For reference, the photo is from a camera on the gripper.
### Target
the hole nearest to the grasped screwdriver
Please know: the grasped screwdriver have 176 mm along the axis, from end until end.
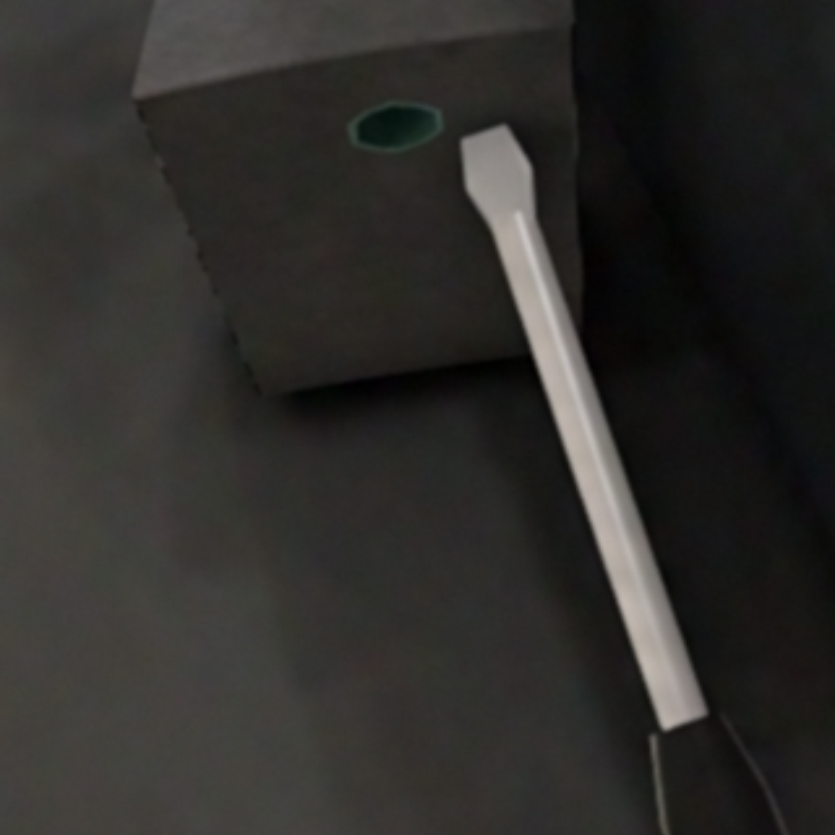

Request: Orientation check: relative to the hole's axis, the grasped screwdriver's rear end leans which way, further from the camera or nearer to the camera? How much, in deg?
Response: Further, 14°
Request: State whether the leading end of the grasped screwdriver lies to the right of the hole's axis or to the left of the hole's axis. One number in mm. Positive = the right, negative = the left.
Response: +10.1
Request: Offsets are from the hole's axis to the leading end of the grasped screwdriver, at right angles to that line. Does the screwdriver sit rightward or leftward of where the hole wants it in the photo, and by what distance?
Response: Rightward, 10.1 mm
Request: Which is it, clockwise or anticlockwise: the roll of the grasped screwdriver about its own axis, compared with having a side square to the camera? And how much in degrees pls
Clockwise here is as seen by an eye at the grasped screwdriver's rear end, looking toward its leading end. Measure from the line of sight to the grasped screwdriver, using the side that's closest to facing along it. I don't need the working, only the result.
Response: 0°
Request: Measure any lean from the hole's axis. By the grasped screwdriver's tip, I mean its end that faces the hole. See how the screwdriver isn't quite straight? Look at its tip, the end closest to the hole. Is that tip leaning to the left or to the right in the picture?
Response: Left
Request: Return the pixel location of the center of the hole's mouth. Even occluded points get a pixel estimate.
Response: (395, 127)
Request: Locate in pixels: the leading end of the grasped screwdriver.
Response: (483, 134)
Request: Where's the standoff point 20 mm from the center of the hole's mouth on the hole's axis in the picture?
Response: (394, 248)
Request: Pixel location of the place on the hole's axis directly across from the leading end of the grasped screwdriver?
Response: (395, 139)
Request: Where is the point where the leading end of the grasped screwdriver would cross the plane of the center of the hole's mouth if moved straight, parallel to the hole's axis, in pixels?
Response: (483, 121)
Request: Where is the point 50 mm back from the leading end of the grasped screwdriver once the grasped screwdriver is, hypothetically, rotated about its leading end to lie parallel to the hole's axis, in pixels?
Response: (506, 490)
